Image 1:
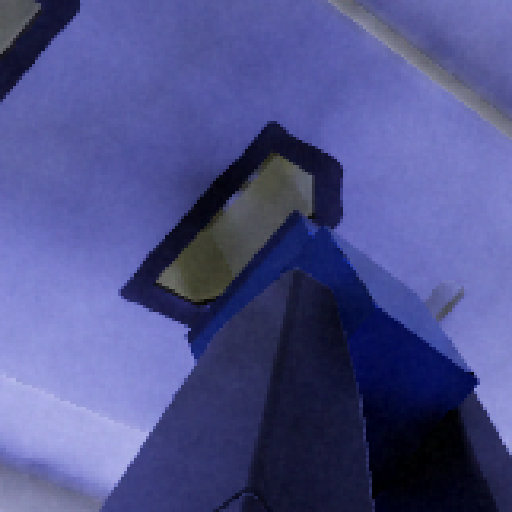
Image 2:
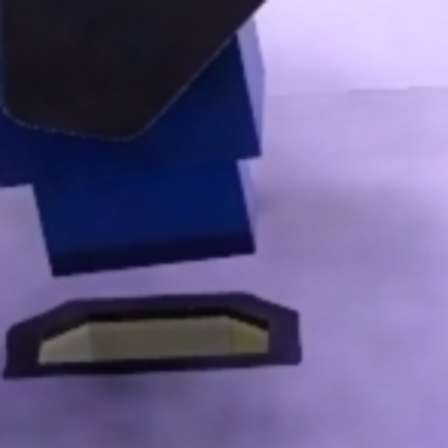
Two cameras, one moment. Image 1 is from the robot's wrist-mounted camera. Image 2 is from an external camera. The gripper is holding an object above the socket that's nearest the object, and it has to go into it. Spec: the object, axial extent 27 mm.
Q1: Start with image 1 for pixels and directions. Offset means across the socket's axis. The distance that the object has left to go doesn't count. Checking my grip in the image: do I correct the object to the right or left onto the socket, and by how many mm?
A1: Right, 1 mm
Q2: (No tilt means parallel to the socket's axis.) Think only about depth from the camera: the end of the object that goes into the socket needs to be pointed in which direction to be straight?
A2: Toward the camera
